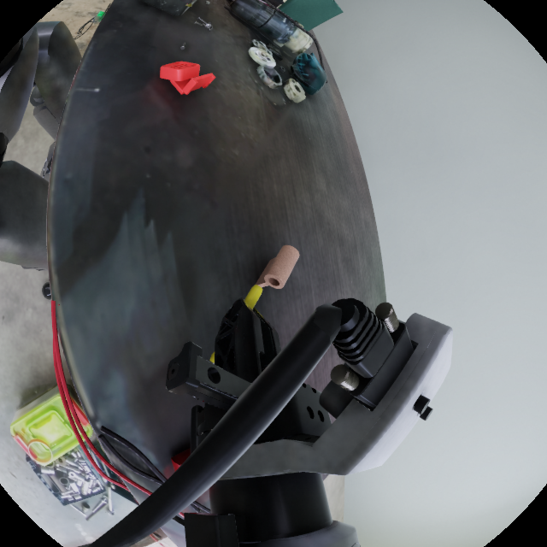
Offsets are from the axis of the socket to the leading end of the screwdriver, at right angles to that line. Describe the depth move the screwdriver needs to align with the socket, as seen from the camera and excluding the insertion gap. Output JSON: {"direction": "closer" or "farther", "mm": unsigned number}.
{"direction": "farther", "mm": 3}
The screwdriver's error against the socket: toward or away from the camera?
Toward
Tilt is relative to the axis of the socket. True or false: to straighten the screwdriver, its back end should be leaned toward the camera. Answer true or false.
true
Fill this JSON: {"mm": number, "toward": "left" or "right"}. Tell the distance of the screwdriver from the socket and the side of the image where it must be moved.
{"mm": 8, "toward": "right"}
